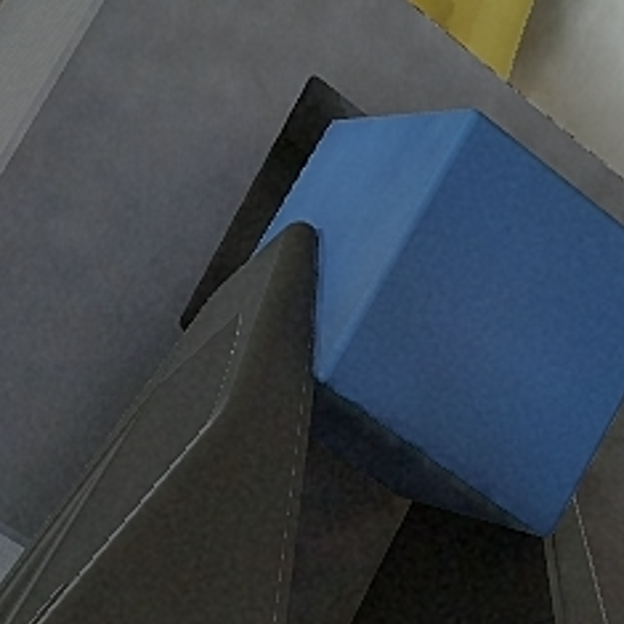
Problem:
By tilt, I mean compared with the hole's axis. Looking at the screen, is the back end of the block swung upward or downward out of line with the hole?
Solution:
downward

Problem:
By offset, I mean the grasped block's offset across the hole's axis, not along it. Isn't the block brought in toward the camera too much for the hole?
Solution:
Yes

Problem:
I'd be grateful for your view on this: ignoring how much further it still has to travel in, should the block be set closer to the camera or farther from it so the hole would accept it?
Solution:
farther

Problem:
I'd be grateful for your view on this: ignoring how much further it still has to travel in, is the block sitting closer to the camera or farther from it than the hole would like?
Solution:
closer

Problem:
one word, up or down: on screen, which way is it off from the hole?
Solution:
down

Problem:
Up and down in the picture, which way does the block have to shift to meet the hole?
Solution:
Up

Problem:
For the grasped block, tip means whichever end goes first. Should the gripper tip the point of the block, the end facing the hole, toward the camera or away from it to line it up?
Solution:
Toward the camera
